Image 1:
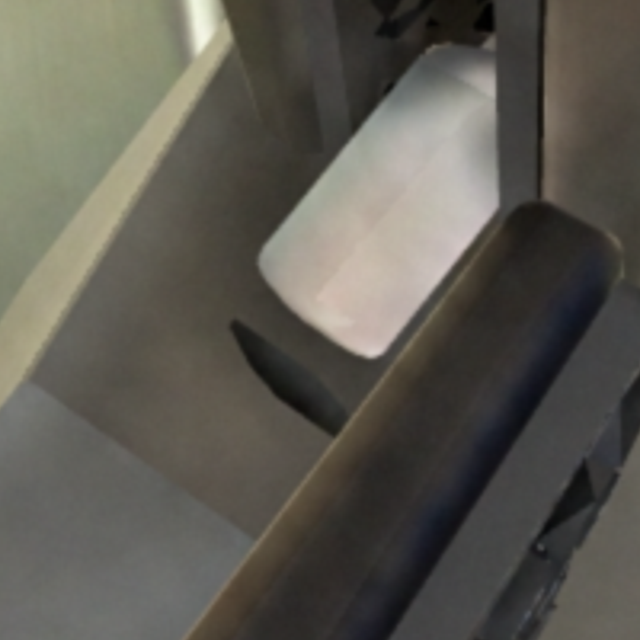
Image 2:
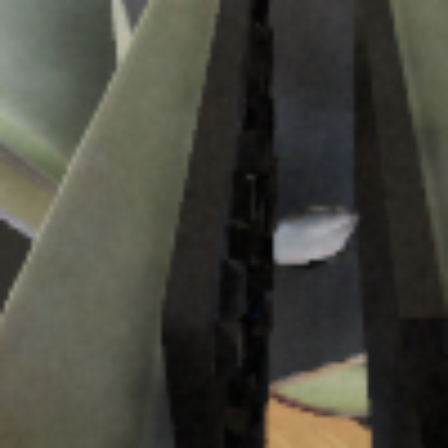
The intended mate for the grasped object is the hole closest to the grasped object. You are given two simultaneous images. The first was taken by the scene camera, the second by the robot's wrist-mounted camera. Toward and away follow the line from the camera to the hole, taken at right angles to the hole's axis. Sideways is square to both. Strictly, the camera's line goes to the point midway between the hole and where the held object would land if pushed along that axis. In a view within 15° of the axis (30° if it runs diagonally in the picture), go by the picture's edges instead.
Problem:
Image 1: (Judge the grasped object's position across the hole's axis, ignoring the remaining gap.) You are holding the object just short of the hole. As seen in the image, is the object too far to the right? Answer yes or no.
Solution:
No
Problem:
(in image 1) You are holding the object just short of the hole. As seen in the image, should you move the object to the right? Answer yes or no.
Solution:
Yes
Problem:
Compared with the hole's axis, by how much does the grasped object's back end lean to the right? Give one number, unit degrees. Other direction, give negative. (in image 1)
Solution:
-1
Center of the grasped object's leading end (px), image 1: (307, 318)
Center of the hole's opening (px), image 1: (296, 386)
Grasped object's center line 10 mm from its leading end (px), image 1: (431, 168)
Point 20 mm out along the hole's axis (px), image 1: (555, 90)
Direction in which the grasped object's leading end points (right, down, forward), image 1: [-0.41, 0.60, 0.69]
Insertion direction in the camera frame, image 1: [-0.42, 0.58, 0.69]
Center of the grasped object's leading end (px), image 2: (299, 254)
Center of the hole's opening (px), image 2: (309, 251)
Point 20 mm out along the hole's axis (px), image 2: (343, 206)
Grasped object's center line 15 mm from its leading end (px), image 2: (319, 220)
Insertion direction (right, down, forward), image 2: [-0.14, 0.37, 0.92]
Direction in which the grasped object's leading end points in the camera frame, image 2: [-0.12, 0.37, 0.92]
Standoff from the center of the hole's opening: 3.7 mm
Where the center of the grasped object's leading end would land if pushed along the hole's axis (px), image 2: (294, 261)
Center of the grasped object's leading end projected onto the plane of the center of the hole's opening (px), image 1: (263, 370)
